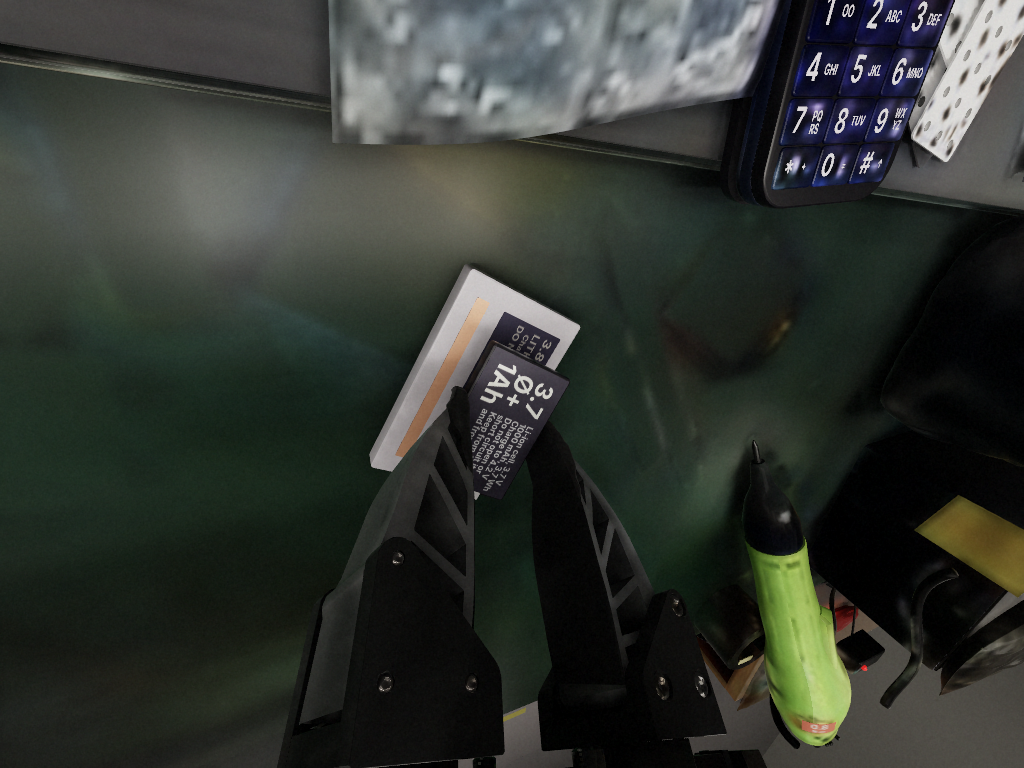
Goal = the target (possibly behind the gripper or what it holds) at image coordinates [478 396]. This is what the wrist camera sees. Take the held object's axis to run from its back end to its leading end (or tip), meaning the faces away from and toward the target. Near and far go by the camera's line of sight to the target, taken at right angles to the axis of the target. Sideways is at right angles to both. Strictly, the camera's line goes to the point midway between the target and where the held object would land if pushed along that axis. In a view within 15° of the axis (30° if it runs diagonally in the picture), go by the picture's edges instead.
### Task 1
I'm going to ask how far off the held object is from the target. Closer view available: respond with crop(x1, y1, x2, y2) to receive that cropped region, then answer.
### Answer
crop(270, 250, 710, 690)
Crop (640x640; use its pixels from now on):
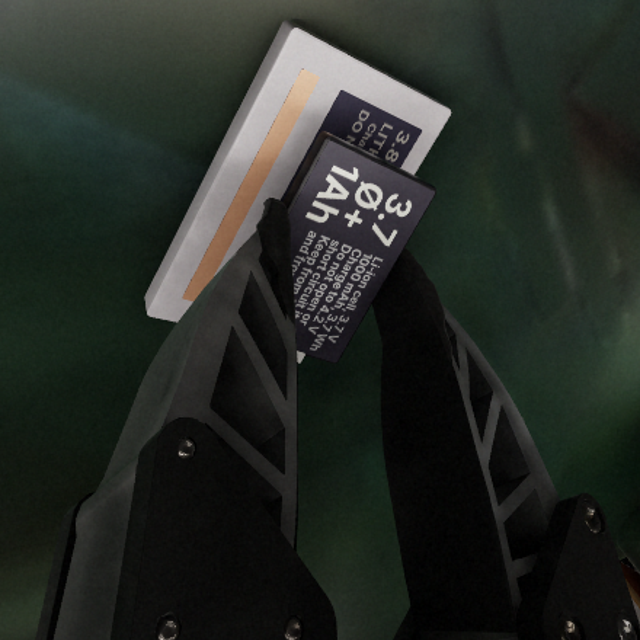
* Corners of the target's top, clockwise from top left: (293, 23), (455, 111), (310, 352), (144, 318)
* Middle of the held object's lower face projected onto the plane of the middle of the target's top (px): (302, 213)
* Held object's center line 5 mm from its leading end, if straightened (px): (333, 262)
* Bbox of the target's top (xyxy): [144, 23, 455, 352]
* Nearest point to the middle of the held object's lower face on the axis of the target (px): (326, 250)
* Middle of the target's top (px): (303, 212)
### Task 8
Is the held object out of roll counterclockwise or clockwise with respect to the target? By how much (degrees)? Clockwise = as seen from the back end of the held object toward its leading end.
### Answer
1° clockwise
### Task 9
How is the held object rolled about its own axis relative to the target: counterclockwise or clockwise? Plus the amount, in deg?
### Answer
1° clockwise
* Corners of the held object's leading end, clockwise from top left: (320, 128), (430, 182), (331, 355), (217, 321)
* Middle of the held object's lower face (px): (326, 250)
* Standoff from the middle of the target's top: 19.1 mm
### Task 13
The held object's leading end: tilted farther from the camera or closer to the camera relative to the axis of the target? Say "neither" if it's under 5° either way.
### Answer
Farther
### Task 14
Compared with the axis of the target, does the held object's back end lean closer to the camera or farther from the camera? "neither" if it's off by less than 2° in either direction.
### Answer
Closer
